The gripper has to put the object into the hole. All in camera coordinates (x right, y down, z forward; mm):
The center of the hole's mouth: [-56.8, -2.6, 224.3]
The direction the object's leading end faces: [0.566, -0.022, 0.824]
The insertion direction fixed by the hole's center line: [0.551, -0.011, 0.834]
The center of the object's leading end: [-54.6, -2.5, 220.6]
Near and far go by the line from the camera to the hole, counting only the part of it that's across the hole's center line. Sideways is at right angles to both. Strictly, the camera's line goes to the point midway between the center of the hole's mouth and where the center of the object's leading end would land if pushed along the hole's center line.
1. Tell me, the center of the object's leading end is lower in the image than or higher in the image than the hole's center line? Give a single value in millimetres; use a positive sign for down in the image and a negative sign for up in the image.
0
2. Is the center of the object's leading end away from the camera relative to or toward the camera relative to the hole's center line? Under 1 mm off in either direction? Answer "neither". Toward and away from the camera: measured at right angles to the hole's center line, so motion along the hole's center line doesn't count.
Toward
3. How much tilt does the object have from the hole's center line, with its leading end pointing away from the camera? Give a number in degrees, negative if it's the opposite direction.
-1
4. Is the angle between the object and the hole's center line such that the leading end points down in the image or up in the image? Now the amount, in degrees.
1° up
